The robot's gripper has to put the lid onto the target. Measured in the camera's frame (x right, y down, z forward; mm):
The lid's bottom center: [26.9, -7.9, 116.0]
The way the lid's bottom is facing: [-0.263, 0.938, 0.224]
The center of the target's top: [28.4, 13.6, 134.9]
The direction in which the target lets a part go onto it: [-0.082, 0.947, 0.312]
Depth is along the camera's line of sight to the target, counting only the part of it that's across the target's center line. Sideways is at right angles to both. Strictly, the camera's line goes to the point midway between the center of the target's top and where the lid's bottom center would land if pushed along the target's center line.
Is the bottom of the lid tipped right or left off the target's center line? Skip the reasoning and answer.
Left
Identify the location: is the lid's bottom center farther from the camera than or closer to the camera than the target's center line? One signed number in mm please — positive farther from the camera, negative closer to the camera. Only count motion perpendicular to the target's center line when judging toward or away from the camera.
-12
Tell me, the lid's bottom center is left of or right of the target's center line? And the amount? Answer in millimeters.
Left, 1 mm
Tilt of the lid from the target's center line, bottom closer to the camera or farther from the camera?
Closer
